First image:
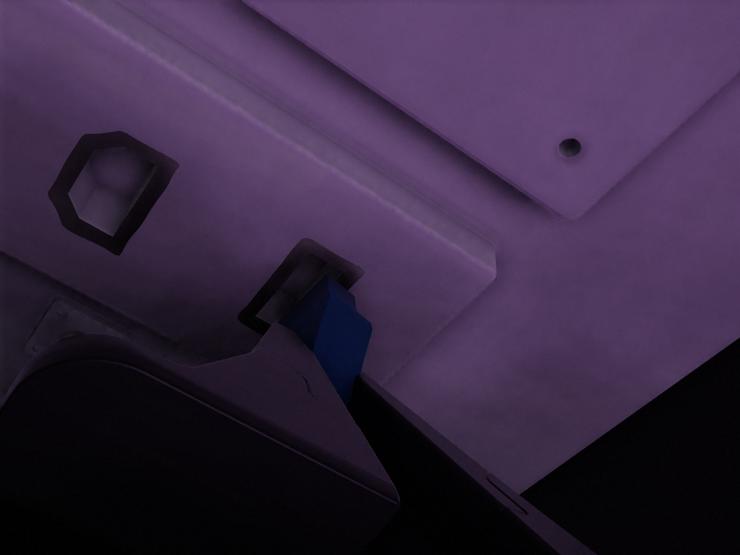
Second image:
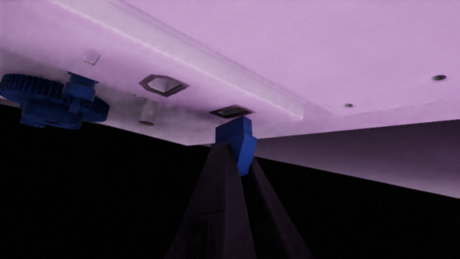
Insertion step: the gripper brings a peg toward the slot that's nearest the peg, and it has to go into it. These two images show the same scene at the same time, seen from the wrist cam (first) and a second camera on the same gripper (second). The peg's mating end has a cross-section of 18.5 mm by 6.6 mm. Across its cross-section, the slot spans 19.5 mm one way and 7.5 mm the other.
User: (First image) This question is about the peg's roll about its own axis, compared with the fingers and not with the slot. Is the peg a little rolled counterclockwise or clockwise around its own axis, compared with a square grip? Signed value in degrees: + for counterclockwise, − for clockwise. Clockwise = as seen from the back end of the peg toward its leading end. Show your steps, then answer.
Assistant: Across its leading end, its midline runs from (290, 309) to (318, 331)
Square in the fingers, that would run from (288, 311) to (320, 329)
So it's rolled about 8° clockwise
So: -8
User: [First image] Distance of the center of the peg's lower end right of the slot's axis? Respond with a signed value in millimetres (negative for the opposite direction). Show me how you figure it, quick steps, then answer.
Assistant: Leading end at (304, 320), slot at (297, 296)
Gap along the axis ≈ 5.5 mm
Pushed straight in, it lands at (308, 300)
Its miss has a component of 11.1 px right
Scale that way ≈ 5.62 px/mm
Offset = 11.1 / 5.62 = 2.0 mm
So: 2.0
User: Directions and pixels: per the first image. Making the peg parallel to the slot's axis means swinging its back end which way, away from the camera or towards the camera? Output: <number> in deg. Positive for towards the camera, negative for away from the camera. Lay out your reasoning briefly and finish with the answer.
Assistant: If it were straight, the peg would be seen about 42° from end-on
It's seen about 29° from end-on
Its back end leans 42 - 29 = 13° towards the camera, so its leading end points away from the camera
So: -13
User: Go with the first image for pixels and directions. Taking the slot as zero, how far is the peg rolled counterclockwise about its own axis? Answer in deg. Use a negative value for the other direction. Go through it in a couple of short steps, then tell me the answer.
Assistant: Across its leading end, its midline runs from (290, 309) to (318, 331)
Matched to the slot, that would run from (288, 311) to (320, 329)
So it's rolled about 8° clockwise
So: -8
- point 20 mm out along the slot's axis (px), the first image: (281, 376)
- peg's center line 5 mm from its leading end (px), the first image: (305, 334)
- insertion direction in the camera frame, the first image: [0.06, -0.62, 0.78]
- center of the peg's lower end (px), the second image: (232, 123)
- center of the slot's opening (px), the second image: (231, 112)
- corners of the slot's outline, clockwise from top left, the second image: (213, 113), (237, 106), (249, 111), (225, 117)
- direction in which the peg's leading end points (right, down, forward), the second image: [-0.02, -0.90, 0.44]
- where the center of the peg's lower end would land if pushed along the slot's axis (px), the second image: (234, 113)
